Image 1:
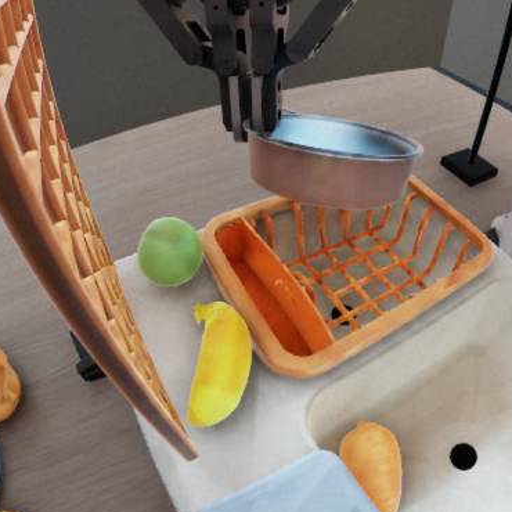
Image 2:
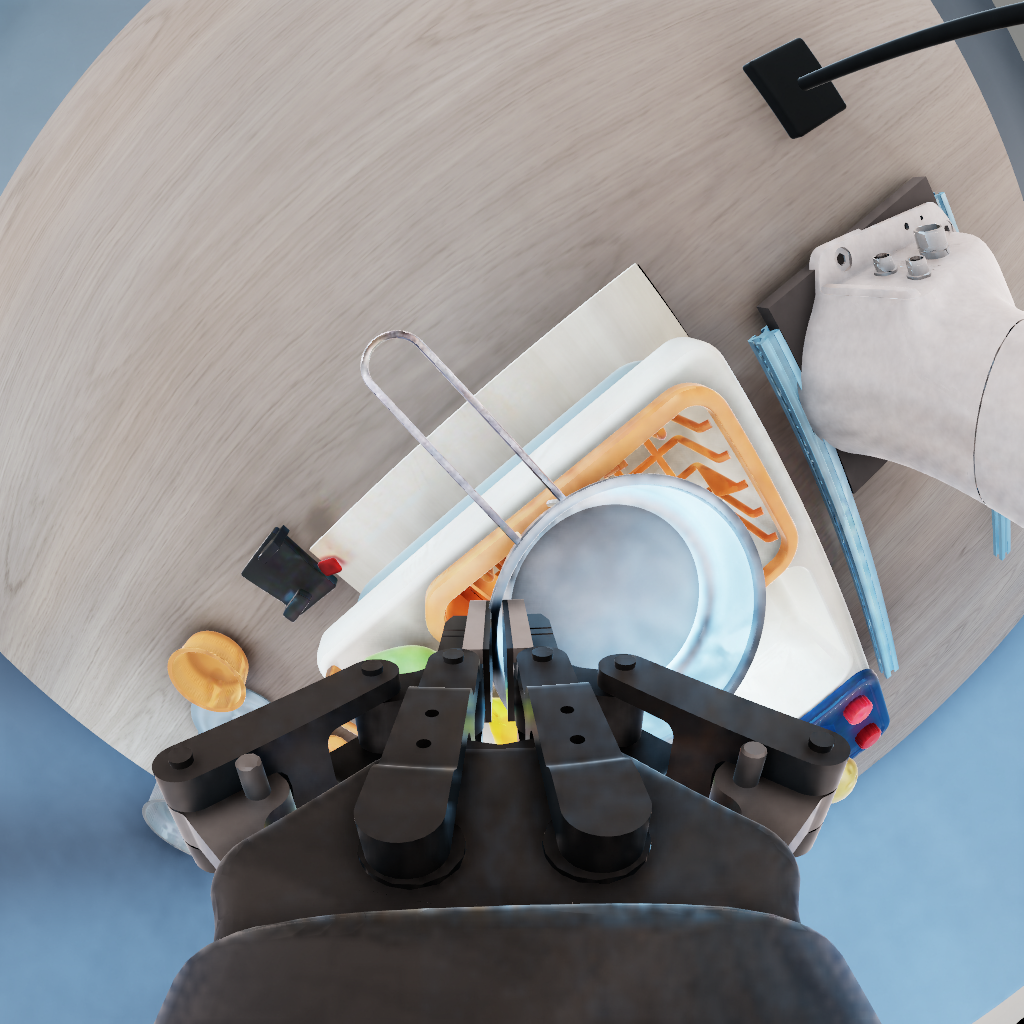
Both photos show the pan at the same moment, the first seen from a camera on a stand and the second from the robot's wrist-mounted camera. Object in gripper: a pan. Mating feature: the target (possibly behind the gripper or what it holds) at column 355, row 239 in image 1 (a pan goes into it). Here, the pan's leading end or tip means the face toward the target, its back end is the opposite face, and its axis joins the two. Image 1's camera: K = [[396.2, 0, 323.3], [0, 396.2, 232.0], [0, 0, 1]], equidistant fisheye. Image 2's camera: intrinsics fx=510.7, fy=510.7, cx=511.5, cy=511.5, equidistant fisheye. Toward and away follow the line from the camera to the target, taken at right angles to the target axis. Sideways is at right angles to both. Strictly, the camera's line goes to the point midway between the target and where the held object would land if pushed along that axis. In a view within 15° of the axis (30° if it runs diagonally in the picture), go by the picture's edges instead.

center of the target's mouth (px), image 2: (633, 586)
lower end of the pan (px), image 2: (610, 605)
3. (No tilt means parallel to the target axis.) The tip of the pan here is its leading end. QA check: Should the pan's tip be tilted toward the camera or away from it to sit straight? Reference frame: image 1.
The tip should be tilted 19° away from the camera.
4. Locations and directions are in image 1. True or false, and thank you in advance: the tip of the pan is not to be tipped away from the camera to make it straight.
False
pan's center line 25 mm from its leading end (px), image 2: (635, 625)
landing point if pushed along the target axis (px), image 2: (590, 565)
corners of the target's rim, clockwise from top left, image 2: (431, 616), (703, 392), (796, 555), (574, 724)
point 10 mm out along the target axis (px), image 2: (640, 599)
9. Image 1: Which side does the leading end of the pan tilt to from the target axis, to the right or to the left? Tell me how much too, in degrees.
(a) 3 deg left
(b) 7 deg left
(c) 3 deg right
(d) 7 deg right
a
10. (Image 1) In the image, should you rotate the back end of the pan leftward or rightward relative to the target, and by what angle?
Leftward, 3°
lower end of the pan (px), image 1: (326, 181)
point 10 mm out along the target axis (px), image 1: (357, 226)
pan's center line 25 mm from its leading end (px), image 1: (332, 138)
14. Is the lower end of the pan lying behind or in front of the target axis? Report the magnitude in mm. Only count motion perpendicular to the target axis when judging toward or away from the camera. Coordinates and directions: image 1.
behind, 13.3 mm
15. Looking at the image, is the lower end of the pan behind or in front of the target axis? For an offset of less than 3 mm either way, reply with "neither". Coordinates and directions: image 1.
behind
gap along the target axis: 29.2 mm
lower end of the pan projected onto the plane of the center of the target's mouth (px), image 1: (323, 220)
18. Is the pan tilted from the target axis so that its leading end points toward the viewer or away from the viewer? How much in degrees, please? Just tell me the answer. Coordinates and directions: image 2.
away, 15 deg
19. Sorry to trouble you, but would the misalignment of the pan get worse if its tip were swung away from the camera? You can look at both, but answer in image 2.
Yes
